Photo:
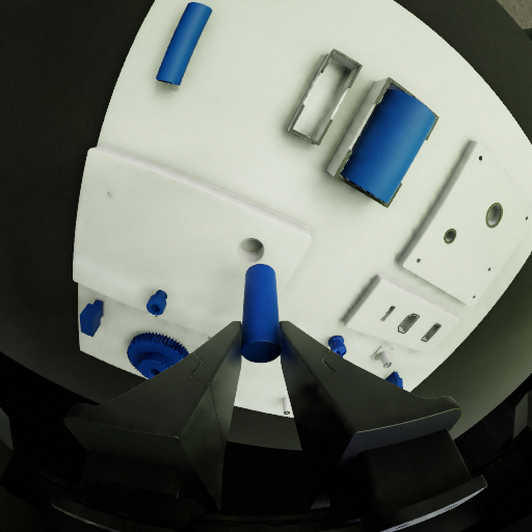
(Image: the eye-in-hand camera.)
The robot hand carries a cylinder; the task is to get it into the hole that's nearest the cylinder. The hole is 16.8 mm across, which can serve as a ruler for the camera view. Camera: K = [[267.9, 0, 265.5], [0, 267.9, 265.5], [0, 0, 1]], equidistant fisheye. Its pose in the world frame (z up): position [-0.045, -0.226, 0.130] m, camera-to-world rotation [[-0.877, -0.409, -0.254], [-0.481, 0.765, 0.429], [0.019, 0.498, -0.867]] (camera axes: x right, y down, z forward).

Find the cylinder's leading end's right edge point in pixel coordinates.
(275, 275)

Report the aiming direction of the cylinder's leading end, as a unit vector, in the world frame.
[0.05, -0.10, -0.99]

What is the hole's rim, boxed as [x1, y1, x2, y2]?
[236, 238, 264, 262]

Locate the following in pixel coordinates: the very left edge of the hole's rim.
(236, 250)

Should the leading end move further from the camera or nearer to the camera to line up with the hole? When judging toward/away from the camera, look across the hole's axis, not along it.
Nearer

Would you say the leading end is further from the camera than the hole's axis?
Yes

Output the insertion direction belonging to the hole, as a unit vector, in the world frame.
[0.00, 0.00, -1.00]

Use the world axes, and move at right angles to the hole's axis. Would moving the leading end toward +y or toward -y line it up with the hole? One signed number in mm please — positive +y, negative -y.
1.6

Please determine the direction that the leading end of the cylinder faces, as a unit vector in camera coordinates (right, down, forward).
[-0.02, -0.59, 0.81]

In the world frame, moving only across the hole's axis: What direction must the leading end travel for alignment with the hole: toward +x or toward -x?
+x

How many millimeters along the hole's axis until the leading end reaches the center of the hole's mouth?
26.3 mm

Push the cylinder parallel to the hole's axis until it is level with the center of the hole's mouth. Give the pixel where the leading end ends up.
(260, 252)

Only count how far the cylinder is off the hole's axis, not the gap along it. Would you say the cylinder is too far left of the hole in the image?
No

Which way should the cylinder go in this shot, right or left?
It should go left.

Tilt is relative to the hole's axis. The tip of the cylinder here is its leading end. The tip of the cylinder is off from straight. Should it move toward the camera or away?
away

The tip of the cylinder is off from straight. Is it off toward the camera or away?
toward

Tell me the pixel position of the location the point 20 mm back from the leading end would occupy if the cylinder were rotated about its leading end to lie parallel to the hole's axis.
(260, 298)

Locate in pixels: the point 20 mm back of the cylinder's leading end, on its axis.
(260, 301)

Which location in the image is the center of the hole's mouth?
(250, 250)

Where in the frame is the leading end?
(260, 275)

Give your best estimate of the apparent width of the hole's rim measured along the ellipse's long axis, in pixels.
28

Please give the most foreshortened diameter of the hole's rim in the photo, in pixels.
24
